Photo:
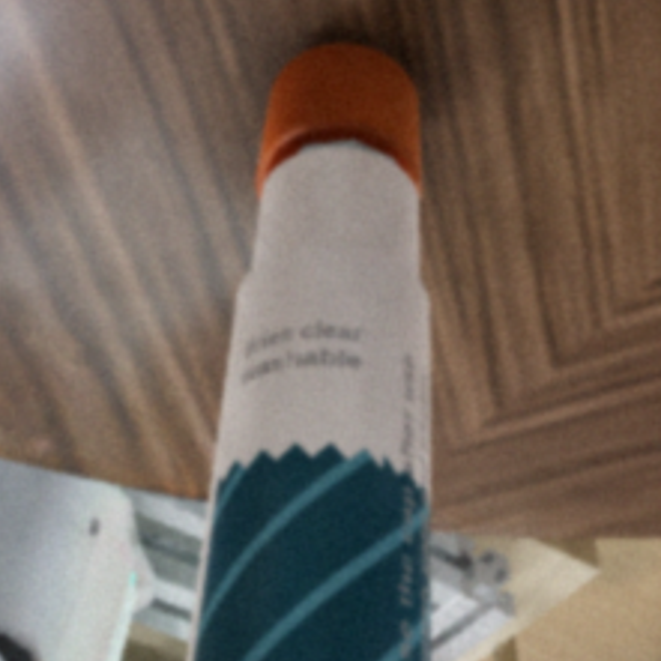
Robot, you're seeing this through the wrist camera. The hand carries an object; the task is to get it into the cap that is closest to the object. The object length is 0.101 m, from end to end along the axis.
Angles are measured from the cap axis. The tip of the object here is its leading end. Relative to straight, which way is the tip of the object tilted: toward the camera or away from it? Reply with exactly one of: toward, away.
toward
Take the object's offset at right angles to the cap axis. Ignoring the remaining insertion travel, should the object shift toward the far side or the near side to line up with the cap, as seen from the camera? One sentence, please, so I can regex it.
It should shift toward the far side.
